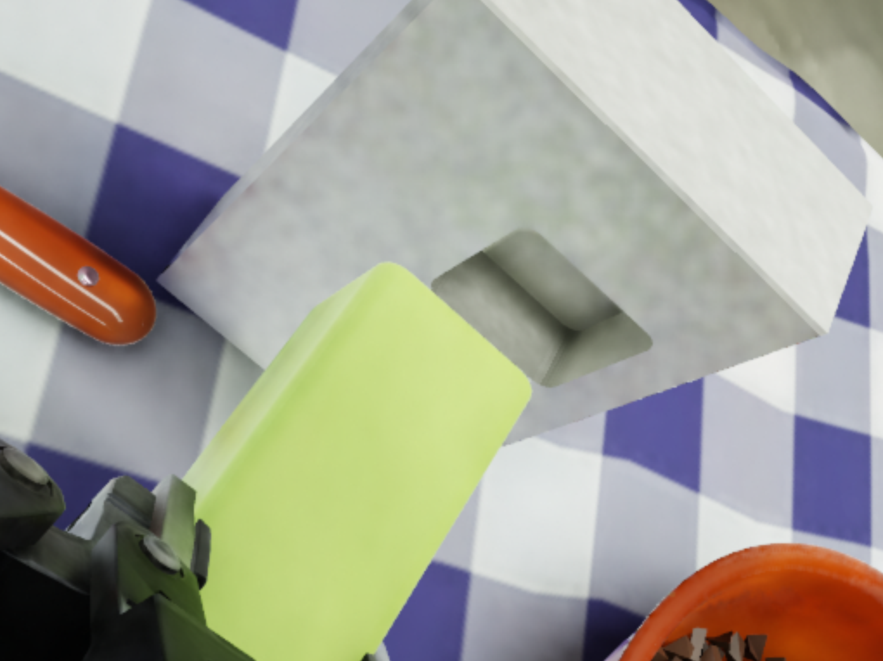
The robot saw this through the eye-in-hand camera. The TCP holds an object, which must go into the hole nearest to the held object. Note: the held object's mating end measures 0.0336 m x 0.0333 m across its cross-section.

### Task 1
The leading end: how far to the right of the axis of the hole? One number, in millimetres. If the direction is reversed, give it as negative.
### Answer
-15.4
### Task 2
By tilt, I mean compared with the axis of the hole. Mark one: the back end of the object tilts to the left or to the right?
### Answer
left
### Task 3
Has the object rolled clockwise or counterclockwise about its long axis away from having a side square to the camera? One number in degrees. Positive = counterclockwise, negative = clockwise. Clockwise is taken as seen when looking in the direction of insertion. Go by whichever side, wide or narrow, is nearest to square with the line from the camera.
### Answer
-14
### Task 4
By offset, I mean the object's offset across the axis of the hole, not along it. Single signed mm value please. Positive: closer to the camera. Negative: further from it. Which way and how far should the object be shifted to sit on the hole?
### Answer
-12.1
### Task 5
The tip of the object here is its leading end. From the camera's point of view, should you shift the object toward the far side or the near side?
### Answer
The far side
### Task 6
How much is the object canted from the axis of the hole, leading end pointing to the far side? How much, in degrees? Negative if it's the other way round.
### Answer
-5
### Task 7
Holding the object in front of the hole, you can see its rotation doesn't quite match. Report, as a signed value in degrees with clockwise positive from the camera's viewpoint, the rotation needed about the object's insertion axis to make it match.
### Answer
+2 degrees
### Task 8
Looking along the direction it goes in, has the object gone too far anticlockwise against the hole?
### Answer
Yes
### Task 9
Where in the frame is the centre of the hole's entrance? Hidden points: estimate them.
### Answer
x=537, y=313
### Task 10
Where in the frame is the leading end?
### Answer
x=423, y=340
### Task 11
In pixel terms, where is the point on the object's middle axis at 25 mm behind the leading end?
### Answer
x=345, y=453
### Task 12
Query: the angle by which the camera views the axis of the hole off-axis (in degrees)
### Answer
53
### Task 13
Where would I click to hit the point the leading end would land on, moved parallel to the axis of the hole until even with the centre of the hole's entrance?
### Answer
x=485, y=238
